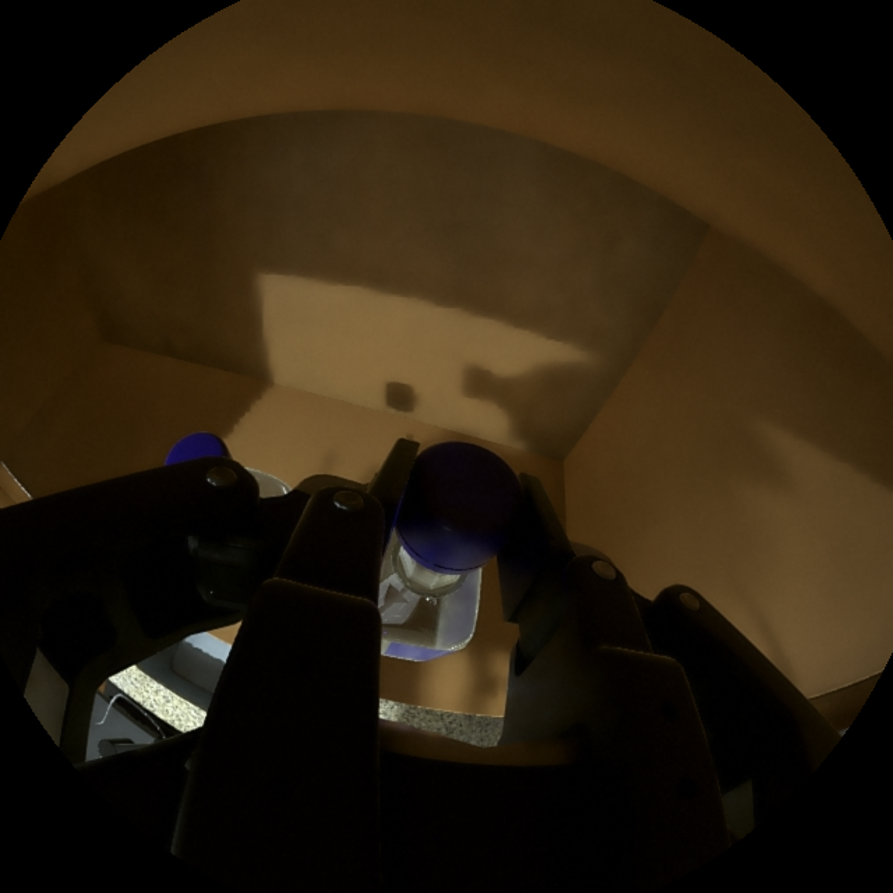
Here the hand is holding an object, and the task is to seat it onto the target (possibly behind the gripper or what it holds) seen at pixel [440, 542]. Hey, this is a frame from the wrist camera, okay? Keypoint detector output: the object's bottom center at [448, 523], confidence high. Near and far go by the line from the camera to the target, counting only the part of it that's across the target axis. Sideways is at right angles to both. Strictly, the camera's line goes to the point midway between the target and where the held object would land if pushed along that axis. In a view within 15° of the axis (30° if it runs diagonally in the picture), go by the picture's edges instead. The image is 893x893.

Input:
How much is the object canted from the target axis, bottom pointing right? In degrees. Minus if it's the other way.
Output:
-1
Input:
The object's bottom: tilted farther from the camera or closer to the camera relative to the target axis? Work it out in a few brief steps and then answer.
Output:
If it were straight, the object would be seen about 29° from end-on
It's seen about 34° from end-on
Its top leans 34 - 29 = 5° farther from the camera, so its bottom points closer to the camera
Final answer: closer
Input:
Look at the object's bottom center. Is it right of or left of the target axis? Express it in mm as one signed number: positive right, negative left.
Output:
-0.1
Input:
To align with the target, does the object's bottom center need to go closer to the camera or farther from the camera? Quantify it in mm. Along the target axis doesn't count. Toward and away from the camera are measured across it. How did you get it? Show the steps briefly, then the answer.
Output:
Bottom at [448, 523], target at [440, 542]
Gap along the axis ≈ 24.8 mm
Pushed straight on, it lands at [433, 555]
Its miss has a component of 14.6 px closer to the camera
Scale that way ≈ 2.62 px/mm
Offset = 14.6 / 2.62 = 5.6 mm
Final answer: farther, 5.6 mm
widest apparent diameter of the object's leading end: 110 px
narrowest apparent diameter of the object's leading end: 91 px
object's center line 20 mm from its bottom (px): [471, 481]
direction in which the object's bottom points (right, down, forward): [-0.26, 0.67, 0.70]
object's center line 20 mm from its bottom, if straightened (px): [467, 486]
